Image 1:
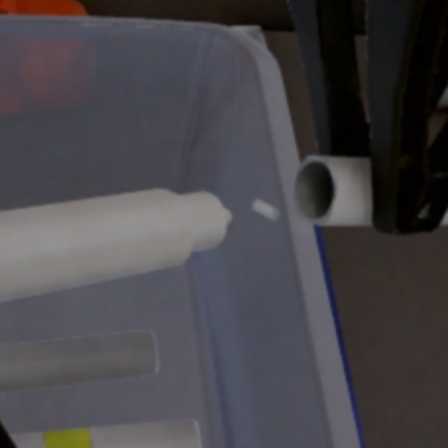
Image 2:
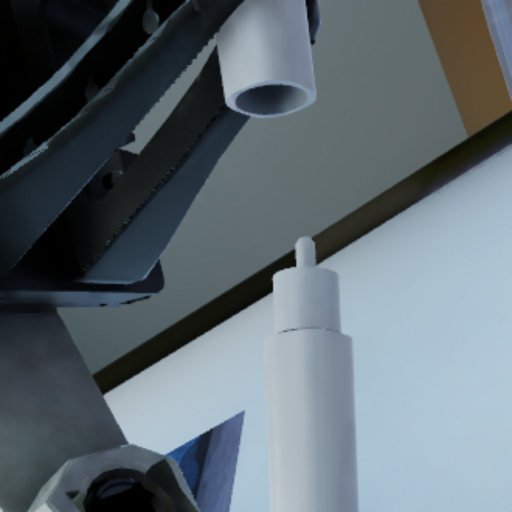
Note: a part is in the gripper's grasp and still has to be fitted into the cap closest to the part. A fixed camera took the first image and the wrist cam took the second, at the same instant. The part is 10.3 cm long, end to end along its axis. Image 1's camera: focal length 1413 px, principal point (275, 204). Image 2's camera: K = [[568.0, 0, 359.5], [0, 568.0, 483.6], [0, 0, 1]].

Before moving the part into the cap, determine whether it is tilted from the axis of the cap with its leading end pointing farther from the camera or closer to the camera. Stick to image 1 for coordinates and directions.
Farther
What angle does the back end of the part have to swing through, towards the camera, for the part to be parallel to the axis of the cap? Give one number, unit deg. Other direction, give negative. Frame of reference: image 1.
-12
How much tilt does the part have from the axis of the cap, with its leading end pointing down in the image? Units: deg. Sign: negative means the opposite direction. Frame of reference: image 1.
-7
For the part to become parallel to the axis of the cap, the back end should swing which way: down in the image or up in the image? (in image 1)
Up
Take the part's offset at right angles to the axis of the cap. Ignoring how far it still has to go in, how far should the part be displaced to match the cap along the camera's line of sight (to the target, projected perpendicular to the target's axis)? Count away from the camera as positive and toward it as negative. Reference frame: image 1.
+0.7 mm
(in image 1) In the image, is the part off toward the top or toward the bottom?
Bottom
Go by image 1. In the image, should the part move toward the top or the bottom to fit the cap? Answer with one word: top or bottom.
top
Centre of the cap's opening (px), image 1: (315, 190)
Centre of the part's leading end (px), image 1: (229, 216)
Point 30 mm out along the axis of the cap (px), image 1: (183, 187)
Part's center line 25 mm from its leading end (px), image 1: (128, 233)
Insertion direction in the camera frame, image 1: [0.79, 0.01, 0.61]
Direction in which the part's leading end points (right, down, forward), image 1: [0.65, -0.11, 0.75]
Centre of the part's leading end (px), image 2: (304, 237)
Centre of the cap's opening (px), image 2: (271, 100)
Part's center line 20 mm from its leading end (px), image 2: (310, 367)
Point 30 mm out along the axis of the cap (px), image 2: (298, 304)
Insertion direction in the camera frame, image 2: [-0.11, -0.96, -0.25]
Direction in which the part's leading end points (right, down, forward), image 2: [-0.04, -1.00, -0.03]
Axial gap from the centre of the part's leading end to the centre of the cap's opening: 20.5 mm
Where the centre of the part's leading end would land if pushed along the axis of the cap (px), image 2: (285, 86)
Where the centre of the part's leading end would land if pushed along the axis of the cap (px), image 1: (317, 216)
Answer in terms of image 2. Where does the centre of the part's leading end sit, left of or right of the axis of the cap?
Right
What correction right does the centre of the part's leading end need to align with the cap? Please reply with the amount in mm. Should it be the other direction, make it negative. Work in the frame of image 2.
-2.4
